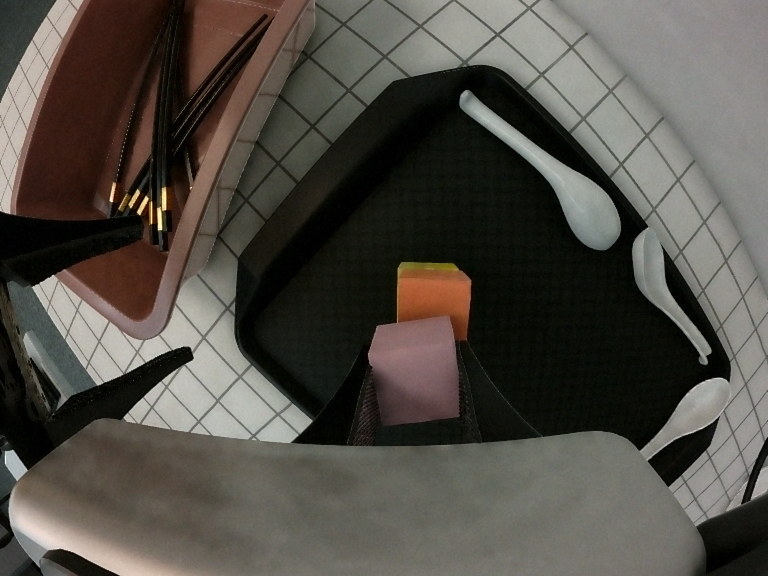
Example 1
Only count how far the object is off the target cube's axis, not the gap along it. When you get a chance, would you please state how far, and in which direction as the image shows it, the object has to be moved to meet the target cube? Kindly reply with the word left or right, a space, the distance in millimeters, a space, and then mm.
right 8.0 mm
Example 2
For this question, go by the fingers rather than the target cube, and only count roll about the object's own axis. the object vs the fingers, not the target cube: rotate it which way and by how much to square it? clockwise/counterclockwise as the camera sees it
clockwise, 6.2°
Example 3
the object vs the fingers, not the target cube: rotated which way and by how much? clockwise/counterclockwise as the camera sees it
counterclockwise, 6.2°
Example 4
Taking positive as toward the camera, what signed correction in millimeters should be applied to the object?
+17.8 mm
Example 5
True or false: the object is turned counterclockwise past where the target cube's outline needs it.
True
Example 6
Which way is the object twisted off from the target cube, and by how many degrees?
Counterclockwise, 10.5°
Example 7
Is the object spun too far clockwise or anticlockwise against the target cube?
anticlockwise
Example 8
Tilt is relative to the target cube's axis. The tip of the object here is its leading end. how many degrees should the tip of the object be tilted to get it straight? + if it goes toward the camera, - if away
-3.9°
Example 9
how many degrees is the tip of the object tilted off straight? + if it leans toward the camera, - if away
+3.9°
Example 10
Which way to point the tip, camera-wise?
Away from the camera.
